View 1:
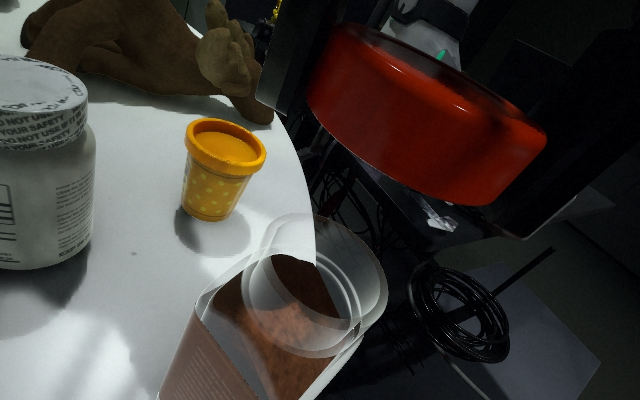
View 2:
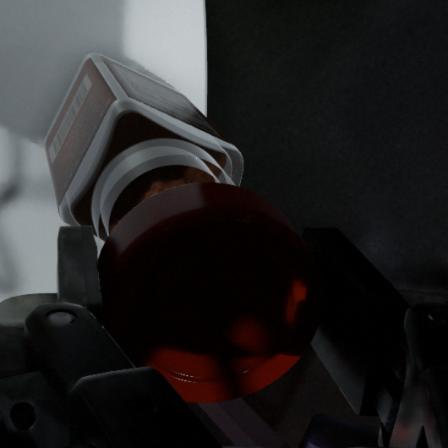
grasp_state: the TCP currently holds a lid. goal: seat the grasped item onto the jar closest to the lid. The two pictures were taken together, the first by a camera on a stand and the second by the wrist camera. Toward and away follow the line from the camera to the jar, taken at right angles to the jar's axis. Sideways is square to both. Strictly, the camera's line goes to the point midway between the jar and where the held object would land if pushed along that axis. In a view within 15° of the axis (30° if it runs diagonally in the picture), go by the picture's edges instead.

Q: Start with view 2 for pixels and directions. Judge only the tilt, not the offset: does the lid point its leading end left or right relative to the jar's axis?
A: Right

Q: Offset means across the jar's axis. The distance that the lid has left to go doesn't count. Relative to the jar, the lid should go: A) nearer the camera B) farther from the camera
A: B

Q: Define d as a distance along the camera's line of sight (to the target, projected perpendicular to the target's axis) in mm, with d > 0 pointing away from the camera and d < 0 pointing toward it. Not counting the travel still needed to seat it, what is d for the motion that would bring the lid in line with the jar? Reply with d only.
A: 4.4

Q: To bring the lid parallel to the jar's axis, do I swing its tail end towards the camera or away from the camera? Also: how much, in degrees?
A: 0°
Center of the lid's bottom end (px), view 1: (402, 135)
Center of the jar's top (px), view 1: (327, 261)
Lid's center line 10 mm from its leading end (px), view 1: (429, 91)
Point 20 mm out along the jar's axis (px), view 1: (366, 209)
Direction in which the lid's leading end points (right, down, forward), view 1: [-0.39, 0.73, 0.56]
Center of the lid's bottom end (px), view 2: (198, 279)
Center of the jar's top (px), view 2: (171, 225)
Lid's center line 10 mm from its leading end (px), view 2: (208, 303)
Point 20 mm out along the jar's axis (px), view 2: (189, 258)
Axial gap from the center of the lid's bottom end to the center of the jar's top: 38.2 mm
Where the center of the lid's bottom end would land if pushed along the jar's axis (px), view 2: (162, 213)
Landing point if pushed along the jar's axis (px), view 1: (322, 249)
